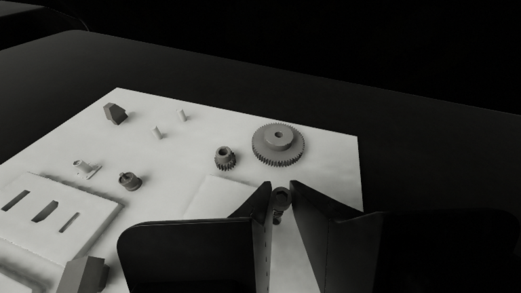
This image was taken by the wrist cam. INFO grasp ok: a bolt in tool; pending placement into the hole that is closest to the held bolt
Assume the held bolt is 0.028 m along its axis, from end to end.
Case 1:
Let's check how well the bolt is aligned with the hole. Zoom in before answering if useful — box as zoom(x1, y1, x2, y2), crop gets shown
zoom(230, 180, 330, 280)
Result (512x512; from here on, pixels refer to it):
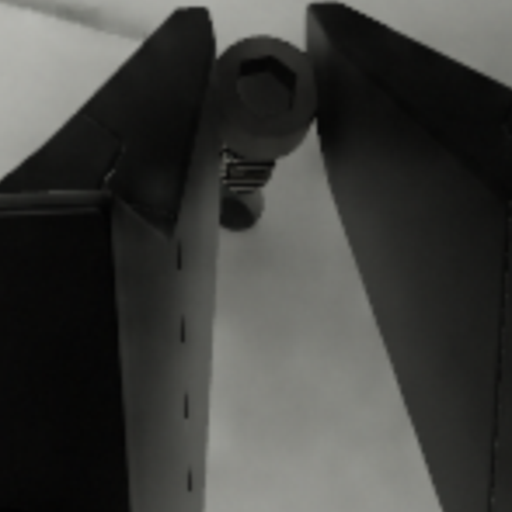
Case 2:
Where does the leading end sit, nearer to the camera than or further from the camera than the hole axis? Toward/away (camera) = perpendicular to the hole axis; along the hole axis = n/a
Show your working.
Leading end at (243, 163), hole at (235, 200)
Gap along the axis ≈ 22.4 mm
Pushed straight in, it lands at (232, 209)
Its miss has a component of 9.7 px nearer to the camera
Scale that way ≈ 6.32 px/mm
Offset = 9.7 / 6.32 = 1.5 mm
Answer: Nearer
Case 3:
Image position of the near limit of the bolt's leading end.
(236, 192)
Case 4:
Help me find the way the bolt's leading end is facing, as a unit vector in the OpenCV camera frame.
[-0.01, 0.63, 0.78]
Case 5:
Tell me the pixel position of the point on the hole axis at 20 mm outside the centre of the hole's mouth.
(246, 159)
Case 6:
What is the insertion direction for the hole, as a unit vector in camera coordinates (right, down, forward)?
[-0.01, 0.63, 0.77]
